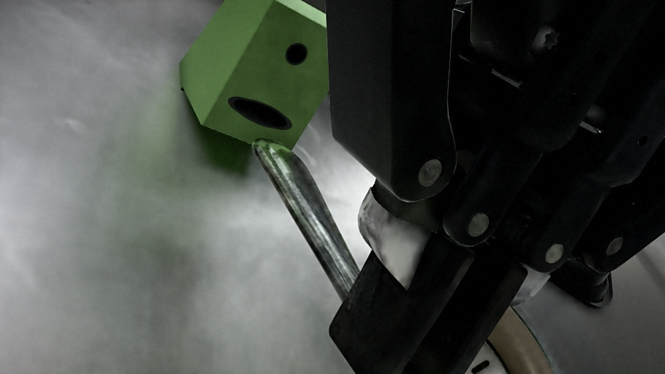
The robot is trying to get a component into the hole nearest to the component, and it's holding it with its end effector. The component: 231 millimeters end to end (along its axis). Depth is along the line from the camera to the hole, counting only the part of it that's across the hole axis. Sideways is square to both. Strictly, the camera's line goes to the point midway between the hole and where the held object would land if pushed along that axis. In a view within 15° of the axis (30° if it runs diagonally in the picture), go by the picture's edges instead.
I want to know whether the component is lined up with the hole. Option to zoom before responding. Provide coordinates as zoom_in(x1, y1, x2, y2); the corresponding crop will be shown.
zoom_in(140, 50, 360, 270)
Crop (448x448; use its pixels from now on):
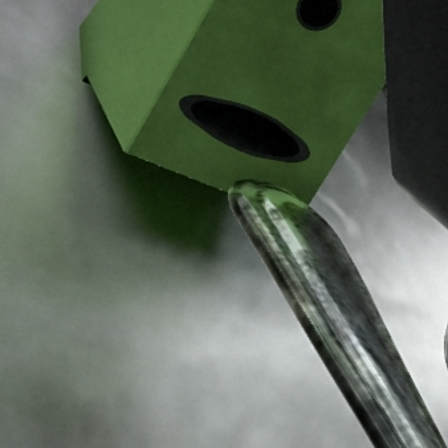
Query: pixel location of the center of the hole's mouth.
[246, 129]
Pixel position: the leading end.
[268, 188]
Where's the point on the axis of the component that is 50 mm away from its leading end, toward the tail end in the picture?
[367, 370]
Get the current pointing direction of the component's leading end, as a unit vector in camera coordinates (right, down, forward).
[-0.35, -0.57, 0.74]
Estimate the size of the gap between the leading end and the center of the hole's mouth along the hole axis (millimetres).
15.9 mm
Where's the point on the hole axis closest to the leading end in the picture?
[273, 171]
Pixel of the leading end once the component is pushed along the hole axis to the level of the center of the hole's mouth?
[242, 145]
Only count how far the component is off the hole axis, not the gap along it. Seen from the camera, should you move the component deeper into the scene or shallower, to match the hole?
Shallower
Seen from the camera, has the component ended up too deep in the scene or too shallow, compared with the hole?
Too deep
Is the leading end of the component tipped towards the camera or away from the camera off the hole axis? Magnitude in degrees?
towards, 2°
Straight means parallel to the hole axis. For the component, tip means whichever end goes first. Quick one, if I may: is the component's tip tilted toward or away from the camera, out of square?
Toward
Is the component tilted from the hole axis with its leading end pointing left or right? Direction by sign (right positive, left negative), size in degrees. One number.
2
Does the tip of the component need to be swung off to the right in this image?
No.
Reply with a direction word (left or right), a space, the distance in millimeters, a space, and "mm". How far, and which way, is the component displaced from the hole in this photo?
left 2.2 mm
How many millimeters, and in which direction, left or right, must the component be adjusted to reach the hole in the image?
2.2 mm, right
